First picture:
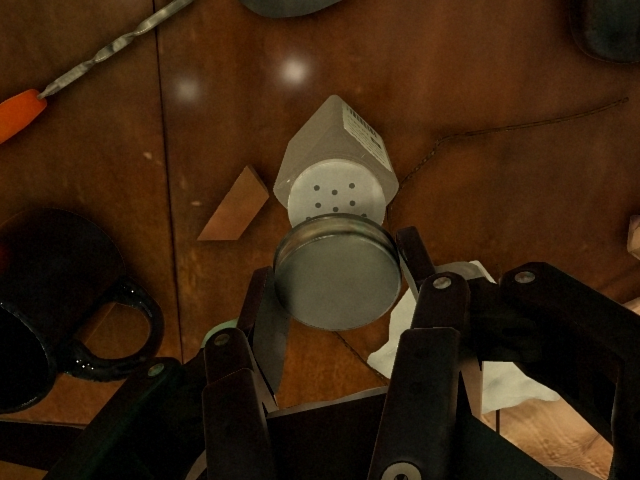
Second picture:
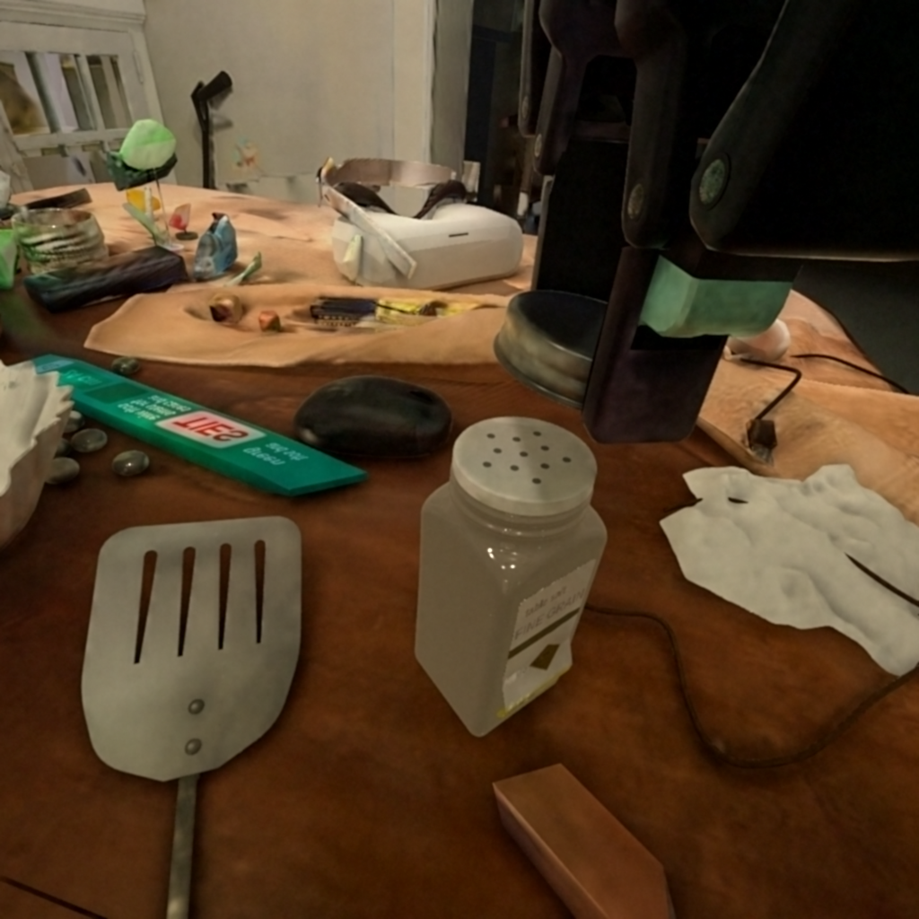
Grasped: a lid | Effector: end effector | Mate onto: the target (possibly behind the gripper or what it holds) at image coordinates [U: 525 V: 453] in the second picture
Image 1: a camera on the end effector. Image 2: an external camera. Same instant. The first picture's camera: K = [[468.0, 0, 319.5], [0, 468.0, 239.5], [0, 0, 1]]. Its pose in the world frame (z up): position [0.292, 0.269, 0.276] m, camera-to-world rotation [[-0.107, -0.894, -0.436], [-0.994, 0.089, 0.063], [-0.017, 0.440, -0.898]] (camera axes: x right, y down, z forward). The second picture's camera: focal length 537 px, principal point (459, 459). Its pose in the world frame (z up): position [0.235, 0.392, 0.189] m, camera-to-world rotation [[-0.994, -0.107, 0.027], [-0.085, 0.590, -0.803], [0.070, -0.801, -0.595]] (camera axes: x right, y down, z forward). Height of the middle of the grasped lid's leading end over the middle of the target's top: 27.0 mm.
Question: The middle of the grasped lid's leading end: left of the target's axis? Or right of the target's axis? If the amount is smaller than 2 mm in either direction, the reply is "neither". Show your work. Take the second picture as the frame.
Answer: Leading end at (582, 369), target at (525, 453)
Gap along the axis ≈ 27.0 mm
Pushed straight on, it lands at (561, 460)
Its miss has a component of 37.0 px right
Scale that way ≈ 3.74 px/mm
Offset = 37.0 / 3.74 = 9.9 mm
=> Right
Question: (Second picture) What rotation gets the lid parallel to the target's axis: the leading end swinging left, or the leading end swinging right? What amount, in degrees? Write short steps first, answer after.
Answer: Leading end at (582, 369)
10 mm back along its center line: (598, 331)
If it were straight, that would be at (591, 330)
The difference has a component of 6.9 px right
At about 4.47 px/mm, that's 6.9 / 4.47 = 1.5 mm
Its tail end leans asin(1.5 / 10) = 9° that way, so its leading end points left
=> Right, 9°
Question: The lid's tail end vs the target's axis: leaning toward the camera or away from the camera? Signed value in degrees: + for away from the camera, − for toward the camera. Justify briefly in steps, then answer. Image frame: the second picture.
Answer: If it were straight, the lid would be seen about 65° from end-on
It's seen about 68° from end-on
Its tail end leans 68 - 65 = 3° away from the camera, so its leading end points toward the camera
=> 3
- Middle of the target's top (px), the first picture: (336, 210)
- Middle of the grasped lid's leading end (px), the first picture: (336, 265)
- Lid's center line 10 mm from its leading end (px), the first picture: (338, 284)
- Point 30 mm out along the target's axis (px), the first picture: (337, 244)
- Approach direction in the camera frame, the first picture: [0.02, -0.44, 0.90]
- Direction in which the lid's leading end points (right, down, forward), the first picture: [-0.03, -0.57, 0.82]
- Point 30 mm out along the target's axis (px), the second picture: (543, 351)
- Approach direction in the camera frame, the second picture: [-0.07, 0.80, 0.60]
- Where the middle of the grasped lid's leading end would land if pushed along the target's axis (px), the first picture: (335, 233)
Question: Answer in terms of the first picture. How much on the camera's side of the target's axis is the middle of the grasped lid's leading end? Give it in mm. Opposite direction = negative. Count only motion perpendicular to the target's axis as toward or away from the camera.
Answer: -9.9
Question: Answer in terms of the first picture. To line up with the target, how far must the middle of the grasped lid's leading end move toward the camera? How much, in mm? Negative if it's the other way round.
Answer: 9.9
